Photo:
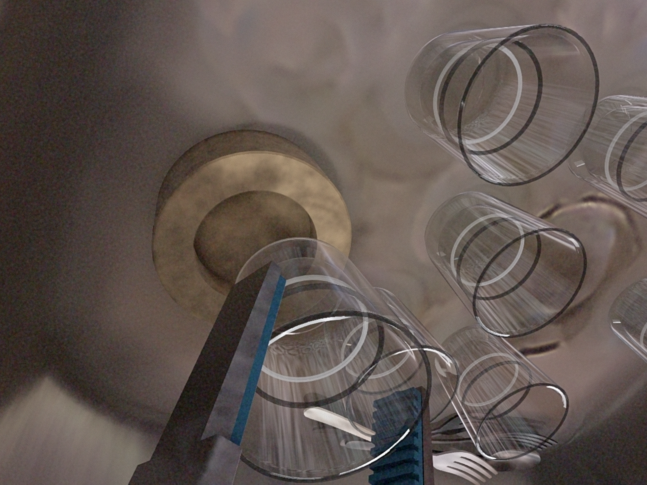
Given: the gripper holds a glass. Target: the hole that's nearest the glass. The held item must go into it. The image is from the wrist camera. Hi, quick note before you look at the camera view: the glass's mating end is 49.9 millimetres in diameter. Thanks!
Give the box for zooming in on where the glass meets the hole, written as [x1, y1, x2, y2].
[50, 85, 450, 485]
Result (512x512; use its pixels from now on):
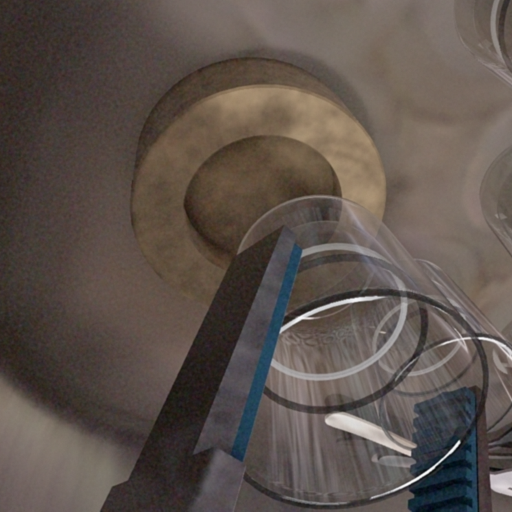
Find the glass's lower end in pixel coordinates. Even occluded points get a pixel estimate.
(314, 265)
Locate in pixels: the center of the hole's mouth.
(265, 209)
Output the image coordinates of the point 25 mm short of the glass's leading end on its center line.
(329, 312)
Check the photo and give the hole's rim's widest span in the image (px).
160 px
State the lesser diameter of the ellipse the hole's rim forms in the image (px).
139 px
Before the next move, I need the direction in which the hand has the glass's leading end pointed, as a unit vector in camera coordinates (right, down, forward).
[-0.21, -0.40, 0.89]
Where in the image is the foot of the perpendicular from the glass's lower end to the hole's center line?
(277, 248)
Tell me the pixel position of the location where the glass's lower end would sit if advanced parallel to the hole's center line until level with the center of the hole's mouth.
(299, 226)
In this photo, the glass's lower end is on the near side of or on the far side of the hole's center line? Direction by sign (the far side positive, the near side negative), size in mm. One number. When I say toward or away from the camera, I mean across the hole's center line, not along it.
9.9
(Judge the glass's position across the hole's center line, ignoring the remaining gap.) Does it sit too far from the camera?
Yes.
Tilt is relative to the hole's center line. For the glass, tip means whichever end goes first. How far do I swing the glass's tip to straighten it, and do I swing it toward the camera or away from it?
4°, toward the camera
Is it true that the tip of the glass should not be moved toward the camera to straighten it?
No
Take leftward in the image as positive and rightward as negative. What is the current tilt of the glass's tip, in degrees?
-2°
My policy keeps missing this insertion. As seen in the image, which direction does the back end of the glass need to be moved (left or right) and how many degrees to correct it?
Right, 2 degrees
